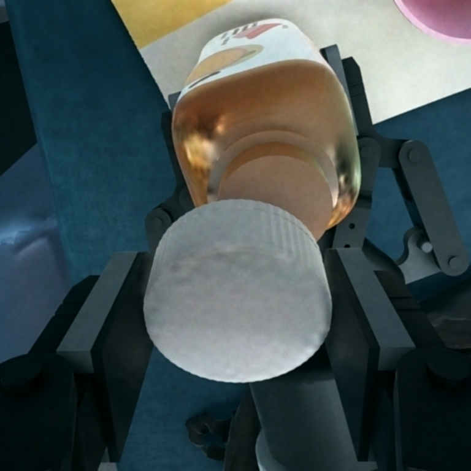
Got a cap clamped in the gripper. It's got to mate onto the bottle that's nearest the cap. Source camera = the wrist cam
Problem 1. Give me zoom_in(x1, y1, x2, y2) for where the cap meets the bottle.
zoom_in(80, 100, 370, 390)
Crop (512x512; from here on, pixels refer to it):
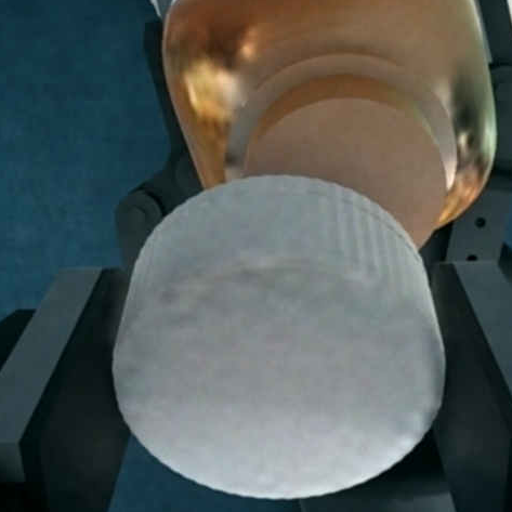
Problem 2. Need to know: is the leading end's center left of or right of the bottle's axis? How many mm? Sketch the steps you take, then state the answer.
Leading end at (279, 302), bottle at (342, 195)
Gap along the axis ≈ 25.1 mm
Pushed straight on, it lands at (280, 211)
Its miss has a component of 63.2 px left
Scale that way ≈ 6.42 px/mm
Offset = 63.2 / 6.42 = 9.8 mm
Final answer: left, 9.8 mm
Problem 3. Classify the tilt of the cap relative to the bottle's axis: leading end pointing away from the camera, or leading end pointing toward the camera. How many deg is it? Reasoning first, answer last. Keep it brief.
If it were straight, the cap would be seen about 34° from end-on
It's seen about 38° from end-on
Its back end leans 38 - 34 = 4° away from the camera, so its leading end points toward the camera
Final answer: toward, 4 deg
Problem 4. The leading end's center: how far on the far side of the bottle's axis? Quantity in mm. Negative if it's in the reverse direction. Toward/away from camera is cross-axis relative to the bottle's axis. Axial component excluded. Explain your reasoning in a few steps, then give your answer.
Leading end at (279, 302), bottle at (342, 195)
Gap along the axis ≈ 25.1 mm
Pushed straight on, it lands at (280, 211)
Its miss has a component of 11.9 px away from the camera
Scale that way ≈ 5.68 px/mm
Offset = 11.9 / 5.68 = 2.1 mm
Final answer: 2.1
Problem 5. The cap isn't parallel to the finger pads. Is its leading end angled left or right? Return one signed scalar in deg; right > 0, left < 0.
0
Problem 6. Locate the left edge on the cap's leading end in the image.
(133, 309)
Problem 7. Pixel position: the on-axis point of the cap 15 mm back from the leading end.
(278, 381)
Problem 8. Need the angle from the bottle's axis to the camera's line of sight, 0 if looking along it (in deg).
27 deg
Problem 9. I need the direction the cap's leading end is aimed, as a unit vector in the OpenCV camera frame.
[0.01, -0.56, 0.83]
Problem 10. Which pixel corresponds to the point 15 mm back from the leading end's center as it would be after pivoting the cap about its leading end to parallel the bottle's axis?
(278, 375)
